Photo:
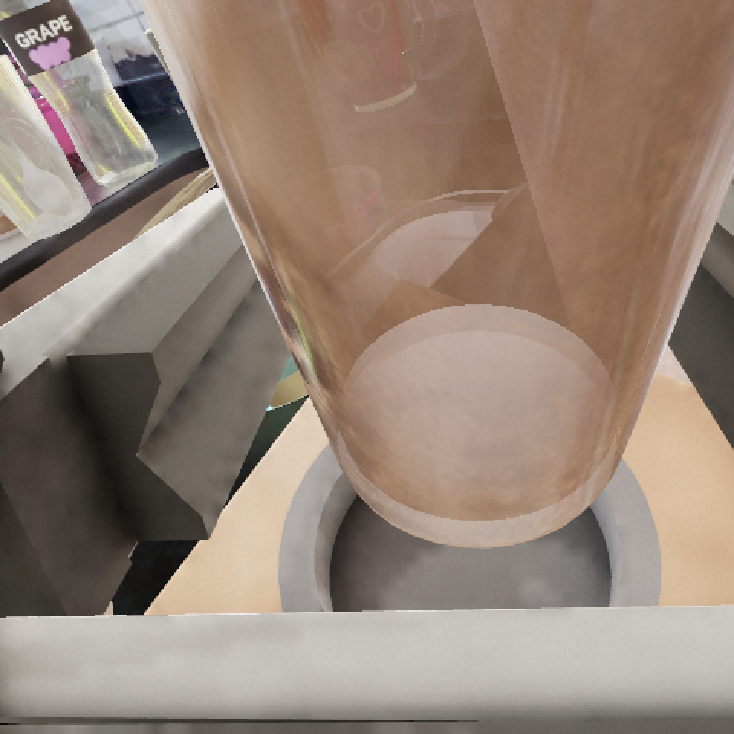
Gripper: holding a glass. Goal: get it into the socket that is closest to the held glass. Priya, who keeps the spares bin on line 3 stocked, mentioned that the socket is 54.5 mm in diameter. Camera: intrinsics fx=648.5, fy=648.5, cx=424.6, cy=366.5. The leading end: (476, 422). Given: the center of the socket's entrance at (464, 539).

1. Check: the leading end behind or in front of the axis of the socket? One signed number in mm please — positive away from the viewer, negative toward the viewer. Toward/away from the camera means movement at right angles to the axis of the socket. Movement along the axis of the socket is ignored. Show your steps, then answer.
Leading end at (476, 422), socket at (464, 539)
Gap along the axis ≈ 10.4 mm
Pushed straight in, it lands at (478, 449)
Its miss has a component of 89.1 px away from the viewer
Scale that way ≈ 4.98 px/mm
Offset = 89.1 / 4.98 = 17.9 mm
Answer: 17.9
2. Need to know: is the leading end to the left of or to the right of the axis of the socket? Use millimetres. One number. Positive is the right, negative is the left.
4.2
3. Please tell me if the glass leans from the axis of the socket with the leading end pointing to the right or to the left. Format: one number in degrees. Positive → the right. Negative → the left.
-2
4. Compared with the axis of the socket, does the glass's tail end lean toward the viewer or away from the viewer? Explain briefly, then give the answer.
If it were straight, the glass would be seen about 30° from end-on
It's seen about 37° from end-on
Its tail end leans 37 - 30 = 7° away from the viewer, so its leading end points toward the viewer
Answer: away
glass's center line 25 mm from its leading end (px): (474, 323)
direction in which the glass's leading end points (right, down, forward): [0.07, 0.67, 0.74]
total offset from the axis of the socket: 18.4 mm
